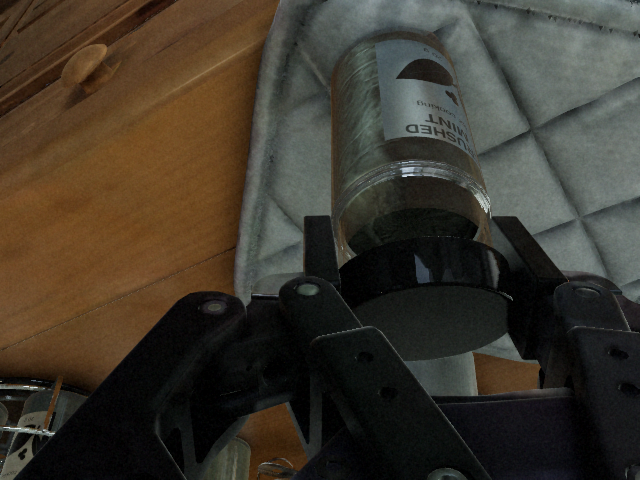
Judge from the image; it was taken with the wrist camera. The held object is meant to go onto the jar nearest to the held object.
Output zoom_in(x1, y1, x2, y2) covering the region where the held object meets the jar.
zoom_in(290, 100, 620, 430)
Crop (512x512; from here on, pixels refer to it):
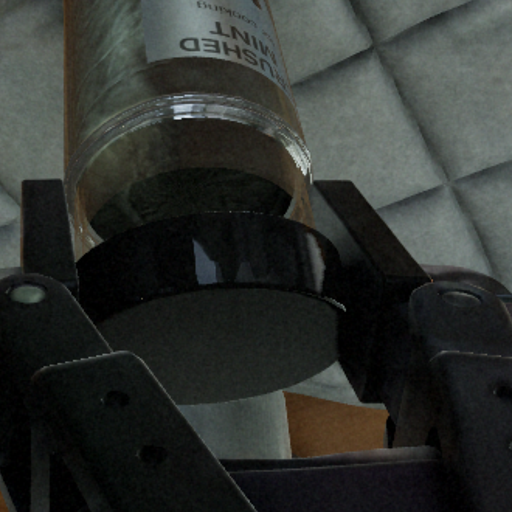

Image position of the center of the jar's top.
x=194, y=248

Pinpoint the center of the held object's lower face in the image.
x=199, y=284

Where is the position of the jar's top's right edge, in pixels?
x=317, y=233

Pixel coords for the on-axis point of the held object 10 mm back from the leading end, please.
x=207, y=340

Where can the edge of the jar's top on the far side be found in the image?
x=203, y=320

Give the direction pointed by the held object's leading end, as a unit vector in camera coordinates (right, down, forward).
[-0.04, -0.84, 0.54]

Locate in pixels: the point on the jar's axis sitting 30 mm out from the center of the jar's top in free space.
x=214, y=401

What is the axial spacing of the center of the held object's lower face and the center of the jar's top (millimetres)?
7 mm

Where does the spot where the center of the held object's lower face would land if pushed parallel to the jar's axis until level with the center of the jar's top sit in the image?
x=195, y=251

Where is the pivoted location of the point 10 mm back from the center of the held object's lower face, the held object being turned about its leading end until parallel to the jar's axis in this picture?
x=206, y=334

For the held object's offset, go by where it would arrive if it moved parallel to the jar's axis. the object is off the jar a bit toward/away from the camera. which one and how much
away, 1 mm

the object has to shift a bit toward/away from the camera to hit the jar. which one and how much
toward, 1 mm

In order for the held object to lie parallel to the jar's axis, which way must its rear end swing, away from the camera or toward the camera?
toward

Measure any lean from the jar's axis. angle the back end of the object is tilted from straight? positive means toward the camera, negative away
-11°

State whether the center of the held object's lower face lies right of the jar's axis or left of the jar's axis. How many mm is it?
0 mm
